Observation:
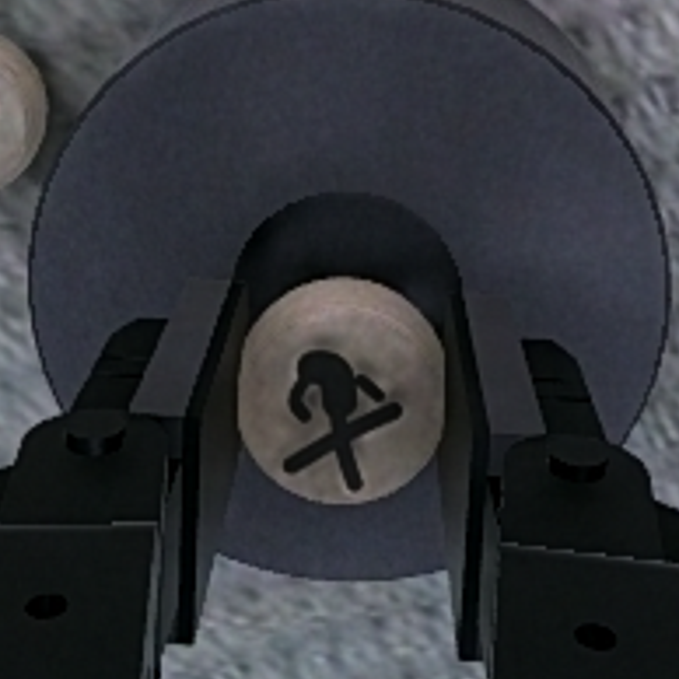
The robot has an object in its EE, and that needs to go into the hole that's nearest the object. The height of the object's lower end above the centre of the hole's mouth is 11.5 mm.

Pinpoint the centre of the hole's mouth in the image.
(346, 301)

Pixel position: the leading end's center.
(343, 368)

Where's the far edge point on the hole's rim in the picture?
(336, 406)

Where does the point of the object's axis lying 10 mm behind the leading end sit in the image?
(340, 407)

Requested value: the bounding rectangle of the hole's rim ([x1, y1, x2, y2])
[230, 191, 463, 406]

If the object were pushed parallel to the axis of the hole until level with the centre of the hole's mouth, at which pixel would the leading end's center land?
(347, 324)

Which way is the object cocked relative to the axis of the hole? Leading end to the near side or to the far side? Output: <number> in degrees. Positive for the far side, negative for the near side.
4

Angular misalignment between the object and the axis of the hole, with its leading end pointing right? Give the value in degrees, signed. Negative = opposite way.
-1

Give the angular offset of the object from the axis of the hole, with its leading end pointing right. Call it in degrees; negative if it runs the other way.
-1

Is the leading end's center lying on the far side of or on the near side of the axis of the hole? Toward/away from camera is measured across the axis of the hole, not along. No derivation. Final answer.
far side
